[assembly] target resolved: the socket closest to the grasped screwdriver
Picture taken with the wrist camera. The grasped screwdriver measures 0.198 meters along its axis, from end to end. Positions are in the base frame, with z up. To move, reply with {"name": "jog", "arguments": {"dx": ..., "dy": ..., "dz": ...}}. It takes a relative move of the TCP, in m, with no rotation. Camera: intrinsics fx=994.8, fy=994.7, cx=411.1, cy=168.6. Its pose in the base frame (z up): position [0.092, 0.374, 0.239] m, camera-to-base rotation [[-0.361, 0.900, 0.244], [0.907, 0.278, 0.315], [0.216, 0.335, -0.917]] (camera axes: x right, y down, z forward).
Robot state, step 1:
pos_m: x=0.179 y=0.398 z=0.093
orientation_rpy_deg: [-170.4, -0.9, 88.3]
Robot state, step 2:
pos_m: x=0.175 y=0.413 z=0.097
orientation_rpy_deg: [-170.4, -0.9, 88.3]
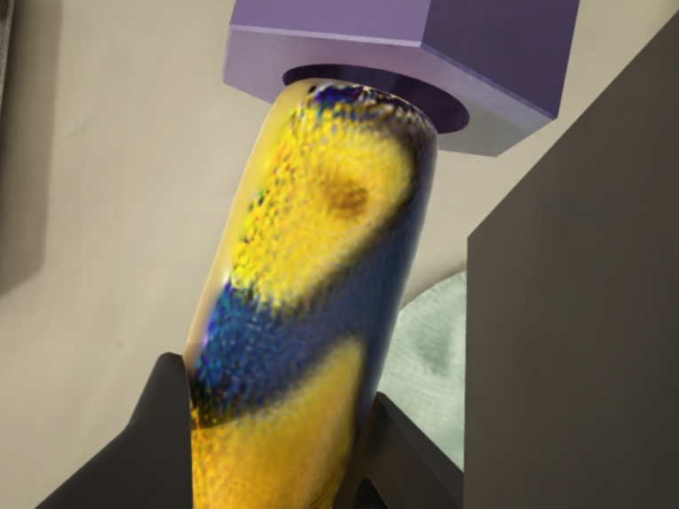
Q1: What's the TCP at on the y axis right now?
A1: 0.413 m
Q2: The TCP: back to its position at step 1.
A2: {"name": "jog", "arguments": {"dx": 0.004, "dy": -0.015, "dz": -0.004}}
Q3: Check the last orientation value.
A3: [-170.4, -0.9, 88.3]
